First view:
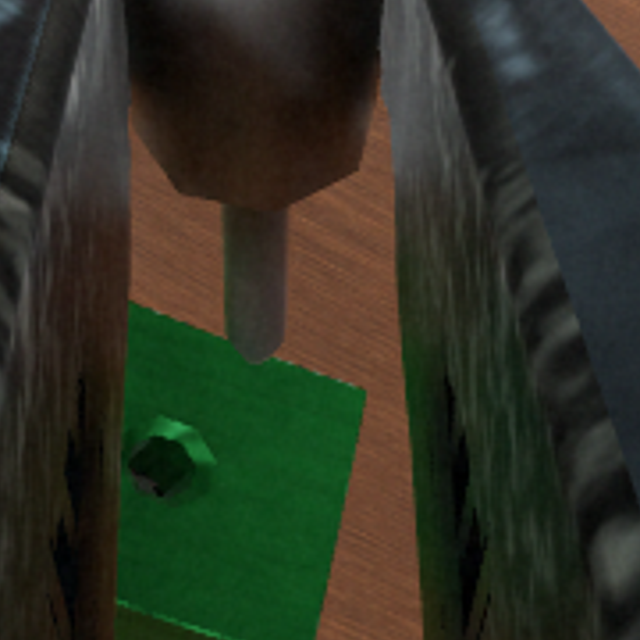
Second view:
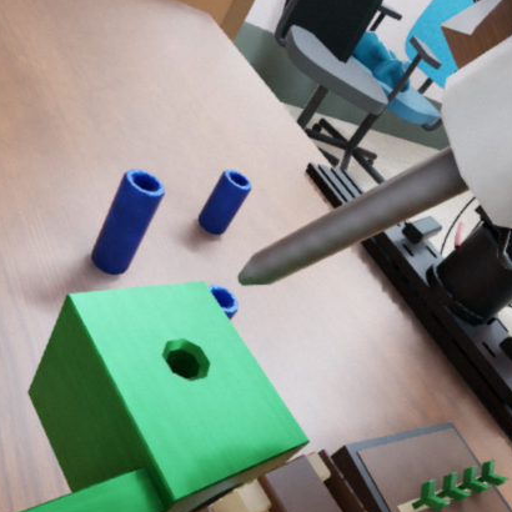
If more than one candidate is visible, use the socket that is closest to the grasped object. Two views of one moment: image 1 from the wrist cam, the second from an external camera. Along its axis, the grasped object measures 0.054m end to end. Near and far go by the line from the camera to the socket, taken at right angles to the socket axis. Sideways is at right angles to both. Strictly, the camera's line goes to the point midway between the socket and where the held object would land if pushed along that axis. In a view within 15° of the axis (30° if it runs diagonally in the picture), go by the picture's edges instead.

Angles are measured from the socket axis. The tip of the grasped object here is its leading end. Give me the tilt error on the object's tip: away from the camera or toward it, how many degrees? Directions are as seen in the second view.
Away from the camera, 10.4°
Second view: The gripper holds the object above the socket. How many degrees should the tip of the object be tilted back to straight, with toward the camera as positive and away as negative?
+10.4°
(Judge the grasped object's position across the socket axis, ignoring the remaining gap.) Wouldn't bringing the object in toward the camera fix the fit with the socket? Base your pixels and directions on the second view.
No
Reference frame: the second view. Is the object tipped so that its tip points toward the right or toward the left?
Its tip points toward the left.
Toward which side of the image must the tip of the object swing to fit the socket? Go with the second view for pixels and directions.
Right
